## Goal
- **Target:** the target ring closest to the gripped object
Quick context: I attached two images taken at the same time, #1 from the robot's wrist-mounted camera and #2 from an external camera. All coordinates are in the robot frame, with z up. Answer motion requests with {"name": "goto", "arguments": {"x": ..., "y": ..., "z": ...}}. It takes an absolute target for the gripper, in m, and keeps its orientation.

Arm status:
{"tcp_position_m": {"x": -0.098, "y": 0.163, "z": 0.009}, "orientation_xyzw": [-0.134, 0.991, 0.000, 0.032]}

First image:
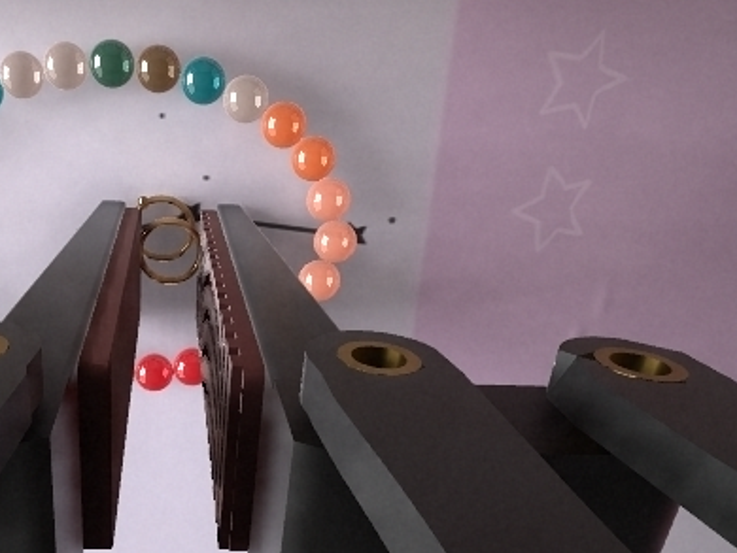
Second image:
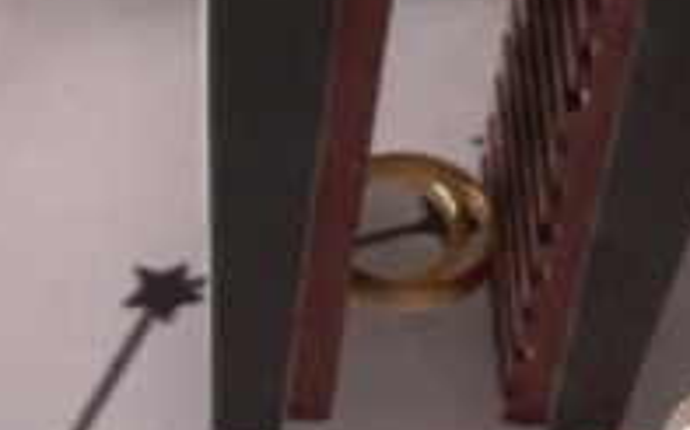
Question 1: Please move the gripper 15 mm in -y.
{"name": "goto", "arguments": {"x": -0.098, "y": 0.148, "z": 0.009}}
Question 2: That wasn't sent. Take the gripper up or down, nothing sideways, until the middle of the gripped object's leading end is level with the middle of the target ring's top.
{"name": "goto", "arguments": {"x": -0.098, "y": 0.163, "z": 0.007}}
